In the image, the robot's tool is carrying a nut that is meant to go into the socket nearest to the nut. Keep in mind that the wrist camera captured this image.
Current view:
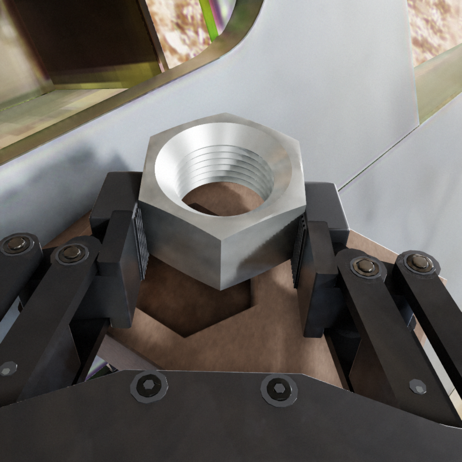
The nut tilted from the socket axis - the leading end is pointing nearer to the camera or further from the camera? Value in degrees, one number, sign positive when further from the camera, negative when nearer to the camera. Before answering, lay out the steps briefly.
Leading end at (222, 224)
10 mm back along its center line: (223, 195)
If it were straight, that would be at (227, 197)
The difference has a component of 1.7 px further from the camera
At about 3.45 px/mm, that's 1.7 / 3.45 = 0.5 mm
Its back end leans asin(0.5 / 10) = 3° that way, so its leading end points nearer to the camera
Answer: -3
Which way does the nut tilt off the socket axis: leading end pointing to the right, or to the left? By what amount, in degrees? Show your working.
Leading end at (222, 224)
10 mm back along its center line: (223, 195)
If it were straight, that would be at (227, 197)
The difference has a component of 4.6 px to the left
At about 4.5 px/mm, that's 4.6 / 4.5 = 1.0 mm
Its back end leans asin(1.0 / 10) = 6° that way, so its leading end points to the right
Answer: 6 degrees right
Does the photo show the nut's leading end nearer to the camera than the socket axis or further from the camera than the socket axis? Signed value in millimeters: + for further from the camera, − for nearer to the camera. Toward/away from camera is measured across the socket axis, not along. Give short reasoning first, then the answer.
Leading end at (222, 224), socket at (190, 263)
Gap along the axis ≈ 9.2 mm
Pushed straight in, it lands at (218, 245)
Its miss has a component of 21.8 px further from the camera
Scale that way ≈ 3.36 px/mm
Offset = 21.8 / 3.36 = 6.5 mm
Answer: 6.5
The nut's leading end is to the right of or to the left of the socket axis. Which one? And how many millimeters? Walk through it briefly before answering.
Leading end at (222, 224), socket at (190, 263)
Gap along the axis ≈ 9.2 mm
Pushed straight in, it lands at (218, 245)
Its miss has a component of 25.3 px to the right
Scale that way ≈ 4.0 px/mm
Offset = 25.3 / 4.0 = 6.3 mm
Answer: 6.3 mm right
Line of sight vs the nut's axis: 40 degrees
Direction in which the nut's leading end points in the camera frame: [-0.03, 0.63, 0.78]
